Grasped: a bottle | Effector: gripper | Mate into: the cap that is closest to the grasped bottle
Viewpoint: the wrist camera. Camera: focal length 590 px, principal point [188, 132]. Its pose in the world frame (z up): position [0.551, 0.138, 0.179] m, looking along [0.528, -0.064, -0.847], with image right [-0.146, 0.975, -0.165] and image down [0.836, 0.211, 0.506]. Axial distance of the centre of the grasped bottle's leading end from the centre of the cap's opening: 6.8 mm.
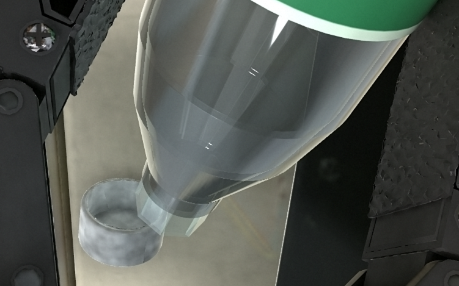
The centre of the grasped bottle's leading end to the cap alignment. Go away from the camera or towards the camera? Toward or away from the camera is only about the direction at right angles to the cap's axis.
away

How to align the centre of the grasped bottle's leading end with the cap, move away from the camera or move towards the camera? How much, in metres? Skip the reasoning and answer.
away, 0.0064 m

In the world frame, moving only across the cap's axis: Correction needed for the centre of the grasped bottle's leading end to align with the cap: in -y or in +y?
-y

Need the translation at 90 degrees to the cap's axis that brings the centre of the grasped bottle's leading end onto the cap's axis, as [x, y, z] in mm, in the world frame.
[-0.2, -15.2, -4.5]

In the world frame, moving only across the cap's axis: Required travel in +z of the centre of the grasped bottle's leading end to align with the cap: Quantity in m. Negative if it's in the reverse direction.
-0.0045

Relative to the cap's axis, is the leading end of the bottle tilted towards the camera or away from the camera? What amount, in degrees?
away, 12.1°

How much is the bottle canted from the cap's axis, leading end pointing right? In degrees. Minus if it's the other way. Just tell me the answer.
-10.5

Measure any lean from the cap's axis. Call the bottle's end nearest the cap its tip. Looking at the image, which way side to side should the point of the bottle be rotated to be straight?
Right

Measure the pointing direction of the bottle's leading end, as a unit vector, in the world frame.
[0.96, -0.22, -0.18]

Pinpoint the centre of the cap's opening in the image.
[125, 203]

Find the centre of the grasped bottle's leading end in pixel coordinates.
[169, 206]

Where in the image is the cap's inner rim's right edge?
[162, 209]

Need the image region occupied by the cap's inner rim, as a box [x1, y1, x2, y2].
[87, 180, 162, 229]

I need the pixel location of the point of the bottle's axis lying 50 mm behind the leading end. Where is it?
[227, 95]

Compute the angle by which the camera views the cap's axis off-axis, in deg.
50.3°

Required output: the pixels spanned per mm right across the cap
3.0

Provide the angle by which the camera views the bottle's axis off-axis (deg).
40.4°

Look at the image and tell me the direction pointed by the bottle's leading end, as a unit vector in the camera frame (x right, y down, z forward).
[-0.32, 0.66, 0.67]

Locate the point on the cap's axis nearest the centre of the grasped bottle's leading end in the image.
[127, 187]

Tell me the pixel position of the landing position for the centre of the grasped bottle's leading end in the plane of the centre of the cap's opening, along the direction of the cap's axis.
[167, 222]
